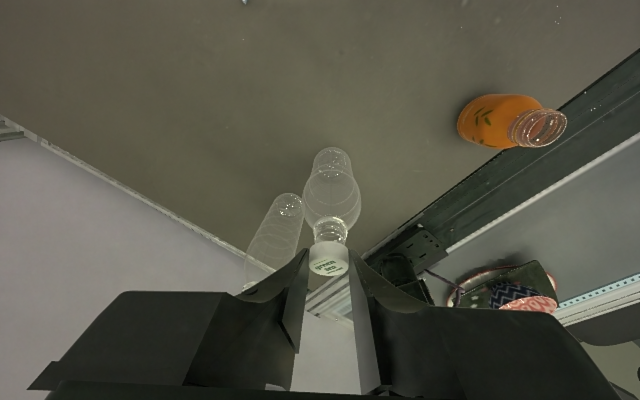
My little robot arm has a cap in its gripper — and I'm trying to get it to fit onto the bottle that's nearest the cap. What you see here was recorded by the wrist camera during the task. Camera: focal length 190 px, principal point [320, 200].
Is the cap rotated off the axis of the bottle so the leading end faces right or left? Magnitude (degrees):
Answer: Left, 1°
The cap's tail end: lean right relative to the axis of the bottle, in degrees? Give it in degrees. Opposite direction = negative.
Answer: 1
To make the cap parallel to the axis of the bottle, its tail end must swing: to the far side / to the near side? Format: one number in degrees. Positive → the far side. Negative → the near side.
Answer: -15
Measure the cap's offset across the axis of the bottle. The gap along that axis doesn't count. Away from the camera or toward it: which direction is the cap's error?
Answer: Toward the camera.
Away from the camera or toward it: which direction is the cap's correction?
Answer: Away from the camera.
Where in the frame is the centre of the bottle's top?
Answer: [330, 243]
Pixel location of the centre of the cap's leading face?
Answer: [328, 252]
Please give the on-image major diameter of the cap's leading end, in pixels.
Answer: 39 px
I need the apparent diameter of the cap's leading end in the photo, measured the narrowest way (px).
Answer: 21 px
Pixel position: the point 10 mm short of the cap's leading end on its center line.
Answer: [328, 264]
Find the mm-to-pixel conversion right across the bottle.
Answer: 1.2
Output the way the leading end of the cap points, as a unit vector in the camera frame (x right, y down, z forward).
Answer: [0.05, -0.69, 0.72]
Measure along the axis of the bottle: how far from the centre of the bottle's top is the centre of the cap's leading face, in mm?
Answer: 12 mm
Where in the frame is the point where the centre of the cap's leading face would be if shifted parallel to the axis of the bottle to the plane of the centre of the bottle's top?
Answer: [329, 241]
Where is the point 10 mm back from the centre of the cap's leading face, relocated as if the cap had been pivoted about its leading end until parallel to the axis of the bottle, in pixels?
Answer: [328, 262]
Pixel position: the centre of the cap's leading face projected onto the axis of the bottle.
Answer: [329, 254]
